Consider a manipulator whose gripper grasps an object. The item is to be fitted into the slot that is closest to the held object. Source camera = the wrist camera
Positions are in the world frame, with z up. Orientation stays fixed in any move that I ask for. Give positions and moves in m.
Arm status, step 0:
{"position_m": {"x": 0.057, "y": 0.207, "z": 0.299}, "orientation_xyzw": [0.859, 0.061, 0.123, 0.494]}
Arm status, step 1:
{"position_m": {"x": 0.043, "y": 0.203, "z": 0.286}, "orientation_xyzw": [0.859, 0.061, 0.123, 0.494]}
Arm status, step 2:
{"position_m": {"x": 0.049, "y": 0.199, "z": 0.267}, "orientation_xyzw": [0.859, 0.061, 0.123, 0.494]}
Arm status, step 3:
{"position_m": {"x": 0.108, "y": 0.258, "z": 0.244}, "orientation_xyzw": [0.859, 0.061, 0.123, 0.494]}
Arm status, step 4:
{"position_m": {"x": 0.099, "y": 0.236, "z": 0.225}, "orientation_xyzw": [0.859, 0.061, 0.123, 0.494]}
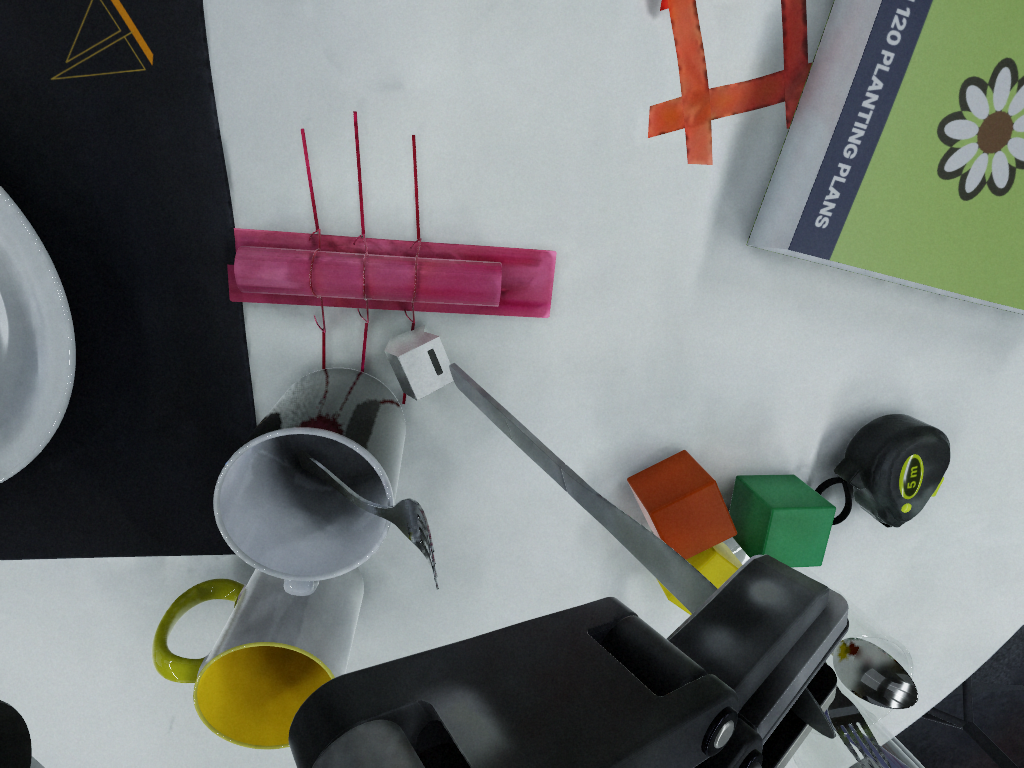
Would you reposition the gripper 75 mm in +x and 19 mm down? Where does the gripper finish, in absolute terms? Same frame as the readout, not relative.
{"x": 0.174, "y": 0.236, "z": 0.206}
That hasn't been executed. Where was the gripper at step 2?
{"x": 0.049, "y": 0.199, "z": 0.267}
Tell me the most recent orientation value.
[0.859, 0.061, 0.123, 0.494]
